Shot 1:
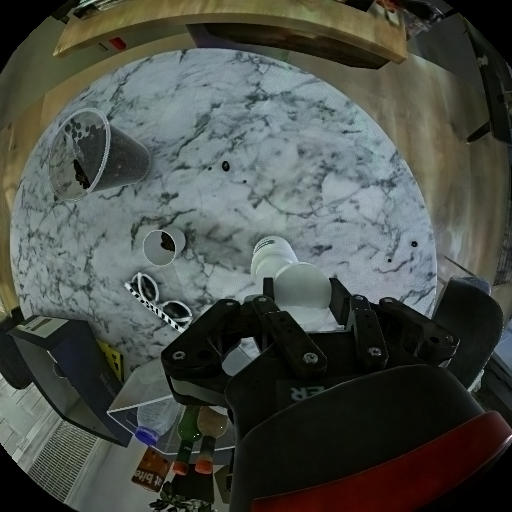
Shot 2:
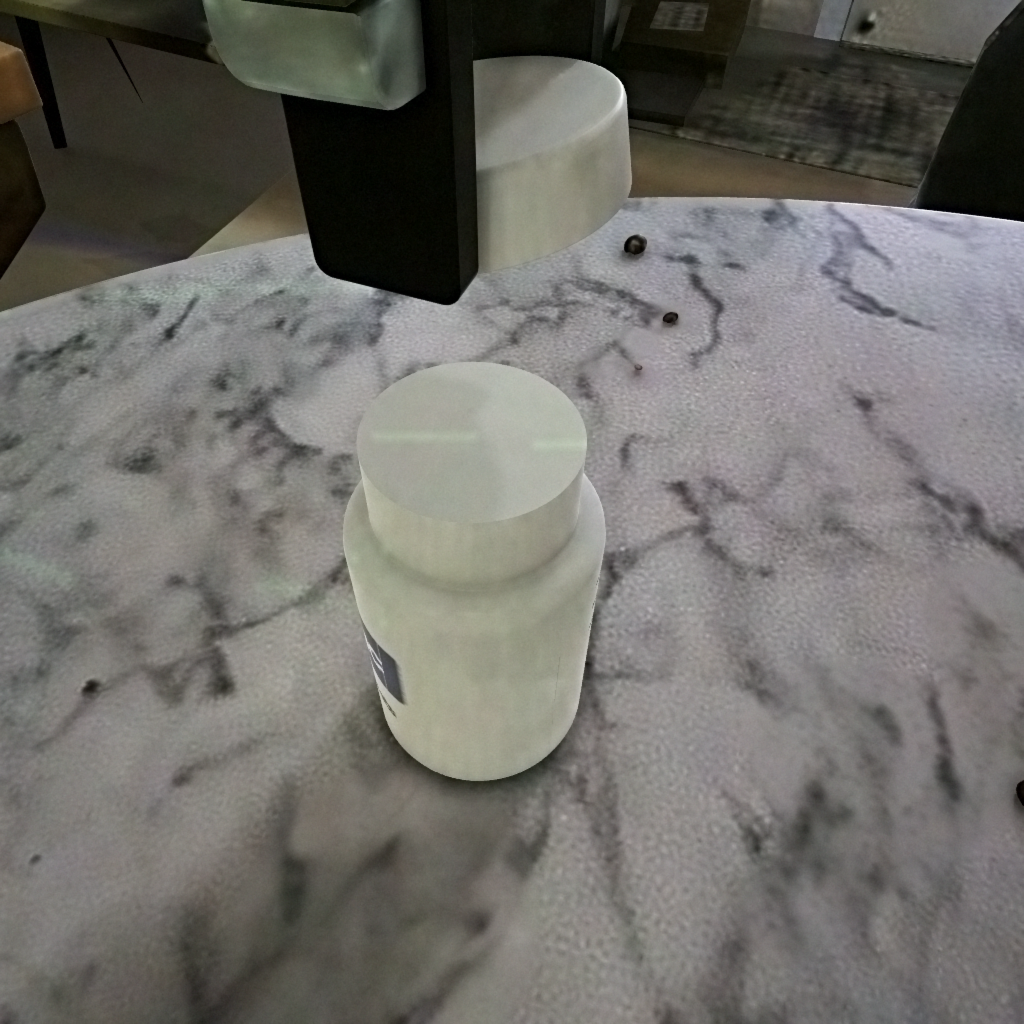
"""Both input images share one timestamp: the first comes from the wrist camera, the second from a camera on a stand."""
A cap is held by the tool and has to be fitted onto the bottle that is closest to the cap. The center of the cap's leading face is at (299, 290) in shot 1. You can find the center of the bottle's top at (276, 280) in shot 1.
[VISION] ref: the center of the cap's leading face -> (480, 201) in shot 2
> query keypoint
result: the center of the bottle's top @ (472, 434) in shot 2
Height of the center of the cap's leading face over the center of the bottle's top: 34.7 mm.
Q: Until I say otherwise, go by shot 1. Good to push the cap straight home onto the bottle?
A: Not yet. Tilt the cap's back end 3° to the left and 10° away from the viewer, pivoting on its leading end. Move the cap 16.3 mm to the left. Then push it straight on.
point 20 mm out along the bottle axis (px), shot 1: (278, 288)
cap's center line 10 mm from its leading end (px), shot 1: (301, 294)
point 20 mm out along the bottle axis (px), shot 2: (470, 341)
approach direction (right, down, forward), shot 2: [-0.02, 0.65, 0.76]
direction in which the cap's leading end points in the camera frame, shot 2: [0.15, 0.69, 0.71]
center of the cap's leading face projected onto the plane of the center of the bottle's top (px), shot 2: (483, 375)
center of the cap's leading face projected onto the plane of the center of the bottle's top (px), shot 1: (293, 275)
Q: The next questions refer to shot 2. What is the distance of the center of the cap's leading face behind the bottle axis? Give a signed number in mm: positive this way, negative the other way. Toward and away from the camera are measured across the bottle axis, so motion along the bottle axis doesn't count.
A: +16.1
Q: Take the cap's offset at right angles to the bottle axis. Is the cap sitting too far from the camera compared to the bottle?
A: Yes
